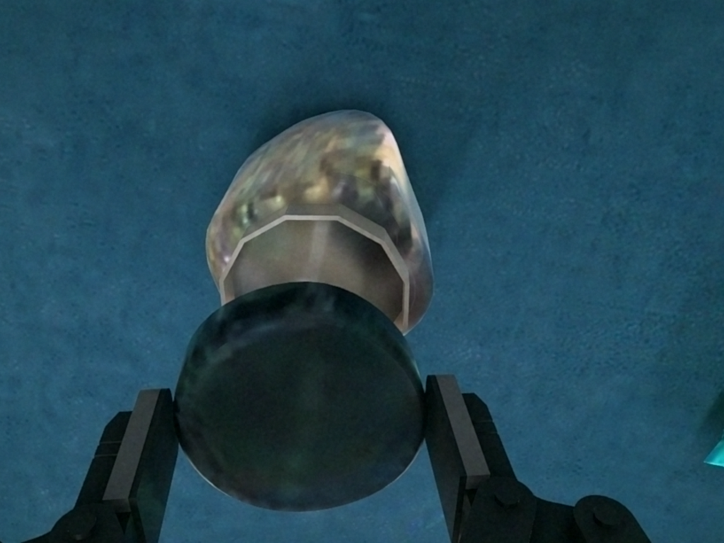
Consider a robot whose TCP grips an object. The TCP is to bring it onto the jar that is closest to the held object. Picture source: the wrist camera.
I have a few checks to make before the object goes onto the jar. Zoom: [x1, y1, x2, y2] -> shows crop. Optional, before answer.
[80, 110, 470, 500]
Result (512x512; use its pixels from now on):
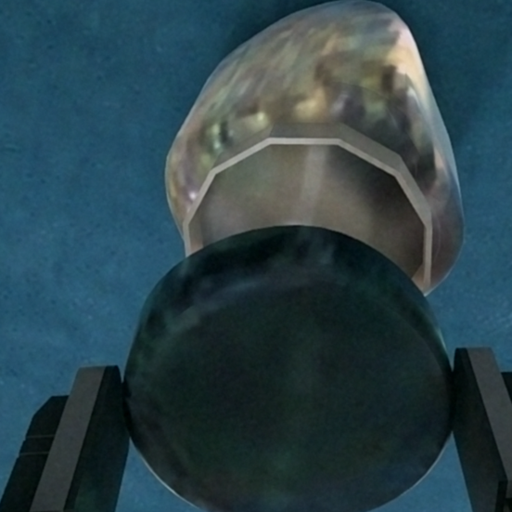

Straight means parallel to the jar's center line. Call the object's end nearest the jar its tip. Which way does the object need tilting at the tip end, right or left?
Right

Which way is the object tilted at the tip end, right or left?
Left

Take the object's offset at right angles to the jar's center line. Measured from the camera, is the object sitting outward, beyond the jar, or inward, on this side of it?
Outward

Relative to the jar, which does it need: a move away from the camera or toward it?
toward

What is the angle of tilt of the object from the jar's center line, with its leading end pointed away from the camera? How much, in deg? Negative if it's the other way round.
-2

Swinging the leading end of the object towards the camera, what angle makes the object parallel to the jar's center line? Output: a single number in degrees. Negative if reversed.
-2

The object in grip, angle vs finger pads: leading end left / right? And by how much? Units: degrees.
0°
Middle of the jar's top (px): (307, 255)
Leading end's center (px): (293, 365)
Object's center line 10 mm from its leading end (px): (294, 397)
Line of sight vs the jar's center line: 29°
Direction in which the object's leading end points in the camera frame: [-0.10, -0.48, 0.87]
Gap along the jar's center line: 32 mm
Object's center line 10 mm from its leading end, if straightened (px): (287, 395)
